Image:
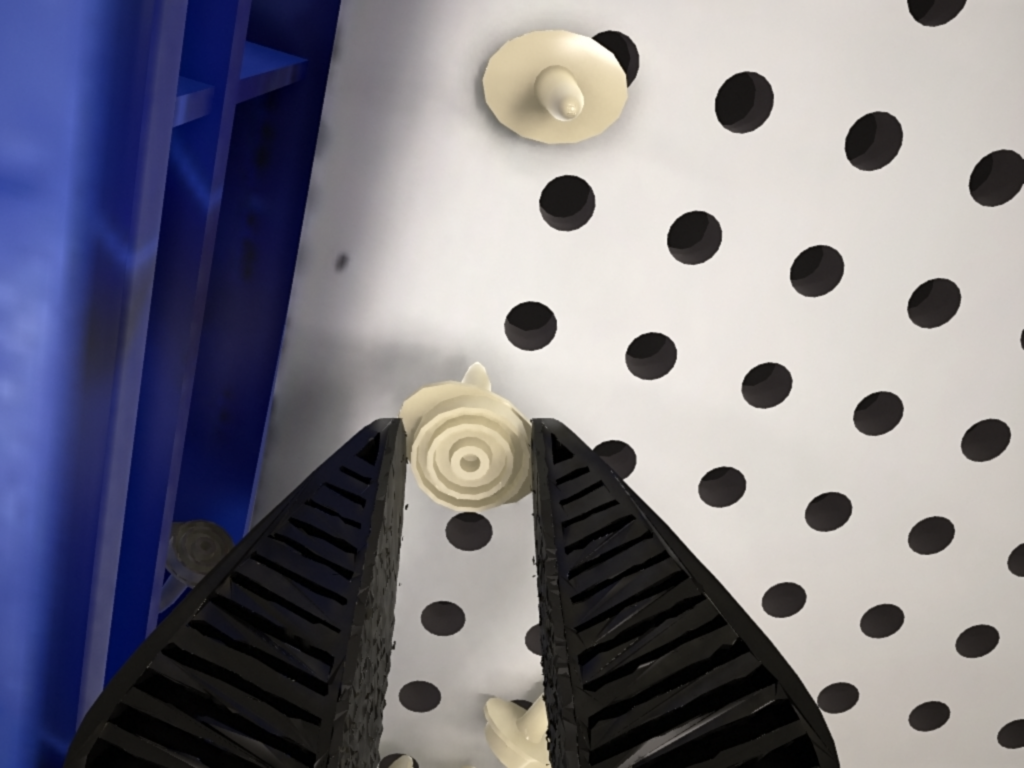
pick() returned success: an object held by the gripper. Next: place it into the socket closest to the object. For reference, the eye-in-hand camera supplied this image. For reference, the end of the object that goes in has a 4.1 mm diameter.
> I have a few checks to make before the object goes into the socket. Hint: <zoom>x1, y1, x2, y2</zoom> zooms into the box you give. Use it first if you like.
<zoom>320, 230, 580, 490</zoom>
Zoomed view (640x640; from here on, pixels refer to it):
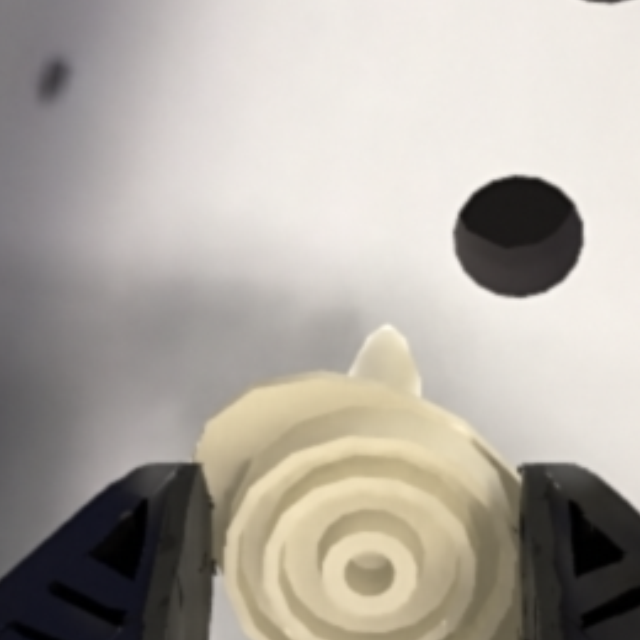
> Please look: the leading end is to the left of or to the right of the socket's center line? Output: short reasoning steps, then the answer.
Leading end at (387, 323), socket at (518, 237)
Gap along the axis ≈ 9.0 mm
Pushed straight in, it lands at (390, 278)
Its miss has a component of 129.5 px to the left
Scale that way ≈ 12.76 px/mm
Offset = 129.5 / 12.76 = 10.1 mm
So: left
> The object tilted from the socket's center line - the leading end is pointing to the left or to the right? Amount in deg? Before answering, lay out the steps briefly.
Leading end at (387, 323)
30 mm back along its center line: (374, 505)
If it were straight, that would be at (377, 515)
The difference has a component of 2.9 px to the left
At about 16.37 px/mm, that's 2.9 / 16.37 = 0.2 mm
Its rear end leans asin(0.2 / 30) = 0° that way
So: 0 degrees
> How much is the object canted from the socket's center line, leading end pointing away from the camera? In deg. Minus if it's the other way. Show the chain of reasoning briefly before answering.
Leading end at (387, 323)
30 mm back along its center line: (374, 505)
If it were straight, that would be at (377, 515)
The difference has a component of 9.8 px nearer to the camera
At about 14.44 px/mm, that's 9.8 / 14.44 = 0.7 mm
Its rear end leans asin(0.7 / 30) = 1° that way, so its leading end points further from the camera
So: +1
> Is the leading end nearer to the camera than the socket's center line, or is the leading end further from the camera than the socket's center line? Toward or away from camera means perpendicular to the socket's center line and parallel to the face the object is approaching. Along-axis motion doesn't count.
further
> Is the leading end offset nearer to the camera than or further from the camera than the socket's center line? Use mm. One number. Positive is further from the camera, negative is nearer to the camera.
+3.2
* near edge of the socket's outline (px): (518, 174)
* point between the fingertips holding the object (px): (364, 494)
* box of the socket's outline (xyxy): [453, 174, 584, 298]
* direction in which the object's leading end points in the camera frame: [-0.01, -0.40, 0.92]
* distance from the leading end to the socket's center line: 10.7 mm
